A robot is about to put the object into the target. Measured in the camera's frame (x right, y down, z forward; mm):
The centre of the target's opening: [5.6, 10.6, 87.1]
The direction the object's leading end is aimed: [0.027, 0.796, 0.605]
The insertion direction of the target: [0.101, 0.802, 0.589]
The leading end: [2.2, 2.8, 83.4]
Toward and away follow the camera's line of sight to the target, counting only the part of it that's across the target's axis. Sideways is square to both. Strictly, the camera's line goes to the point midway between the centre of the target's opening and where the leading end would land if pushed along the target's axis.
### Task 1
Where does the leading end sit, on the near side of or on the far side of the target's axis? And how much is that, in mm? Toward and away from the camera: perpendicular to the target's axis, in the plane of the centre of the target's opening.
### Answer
far side, 1.7 mm
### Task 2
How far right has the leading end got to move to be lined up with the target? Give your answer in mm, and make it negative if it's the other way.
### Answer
+2.4
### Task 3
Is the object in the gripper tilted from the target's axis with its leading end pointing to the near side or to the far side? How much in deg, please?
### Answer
far side, 1 degree
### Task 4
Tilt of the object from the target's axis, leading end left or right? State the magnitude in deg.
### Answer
left, 4 degrees
